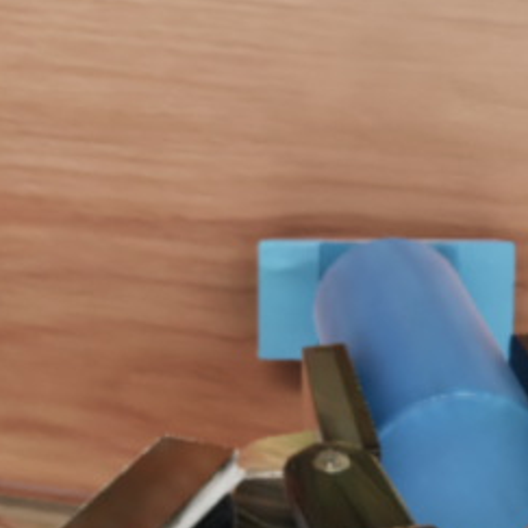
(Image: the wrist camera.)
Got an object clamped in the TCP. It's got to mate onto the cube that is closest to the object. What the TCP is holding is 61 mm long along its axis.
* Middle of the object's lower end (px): [387, 305]
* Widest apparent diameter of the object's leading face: 150 px
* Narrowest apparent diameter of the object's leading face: 131 px
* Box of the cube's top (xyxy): [315, 241, 461, 390]
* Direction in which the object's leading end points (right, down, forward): [-0.03, -0.41, 0.91]
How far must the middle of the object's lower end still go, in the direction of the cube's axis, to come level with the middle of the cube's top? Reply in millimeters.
Unclear when looking along the axis: roughly 0 to 10 mm. A look from the side would help.
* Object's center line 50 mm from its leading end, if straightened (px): [396, 330]
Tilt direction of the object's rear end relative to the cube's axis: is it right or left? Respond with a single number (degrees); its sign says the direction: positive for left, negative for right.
-8
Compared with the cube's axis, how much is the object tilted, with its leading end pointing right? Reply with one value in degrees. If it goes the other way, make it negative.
-8
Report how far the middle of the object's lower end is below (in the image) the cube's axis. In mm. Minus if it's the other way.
-3
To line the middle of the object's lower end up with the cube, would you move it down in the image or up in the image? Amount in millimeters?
Down, 3 mm
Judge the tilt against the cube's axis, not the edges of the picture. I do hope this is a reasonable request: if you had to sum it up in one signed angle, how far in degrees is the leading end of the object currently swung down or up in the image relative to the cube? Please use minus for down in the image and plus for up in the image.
+20°
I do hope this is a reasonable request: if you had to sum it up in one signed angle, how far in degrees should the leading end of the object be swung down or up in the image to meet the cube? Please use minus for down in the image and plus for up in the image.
-20°
